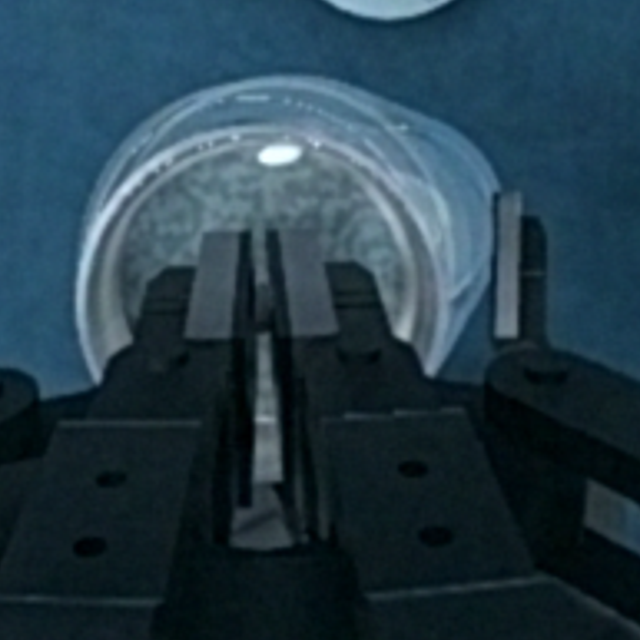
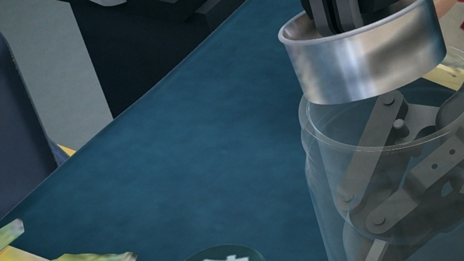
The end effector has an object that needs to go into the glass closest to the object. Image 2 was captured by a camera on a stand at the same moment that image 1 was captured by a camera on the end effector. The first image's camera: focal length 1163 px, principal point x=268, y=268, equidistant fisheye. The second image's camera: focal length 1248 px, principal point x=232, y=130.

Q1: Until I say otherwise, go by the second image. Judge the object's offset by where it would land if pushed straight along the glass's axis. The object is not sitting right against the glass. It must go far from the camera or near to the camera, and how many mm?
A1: Near to the camera, by 1.6 mm.
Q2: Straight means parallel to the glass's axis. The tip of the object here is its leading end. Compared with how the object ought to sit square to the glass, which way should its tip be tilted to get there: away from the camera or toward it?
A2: Away from the camera
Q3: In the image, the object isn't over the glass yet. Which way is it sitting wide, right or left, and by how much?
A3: Left, 3.5 mm
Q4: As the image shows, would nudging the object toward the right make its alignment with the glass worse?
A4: No
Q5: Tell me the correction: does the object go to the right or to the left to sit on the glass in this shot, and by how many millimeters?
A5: To the right, 3.5 millimeters
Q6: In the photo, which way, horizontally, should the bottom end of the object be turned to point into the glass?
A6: Left
